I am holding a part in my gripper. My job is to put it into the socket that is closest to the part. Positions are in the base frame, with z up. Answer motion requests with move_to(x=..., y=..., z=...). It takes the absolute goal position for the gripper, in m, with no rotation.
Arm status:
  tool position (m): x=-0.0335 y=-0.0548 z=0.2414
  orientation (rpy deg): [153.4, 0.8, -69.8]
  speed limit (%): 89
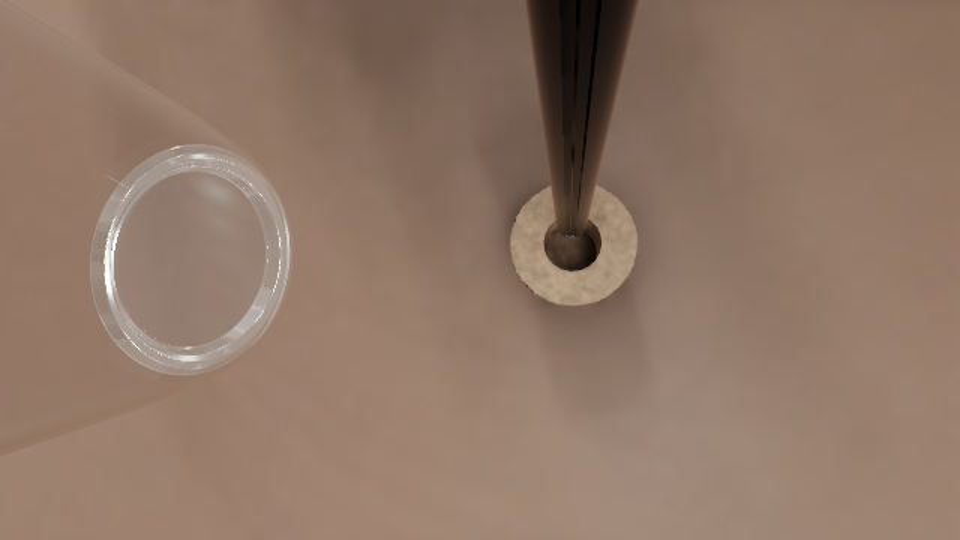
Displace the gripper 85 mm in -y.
move_to(x=-0.0335, y=-0.1398, z=0.2414)
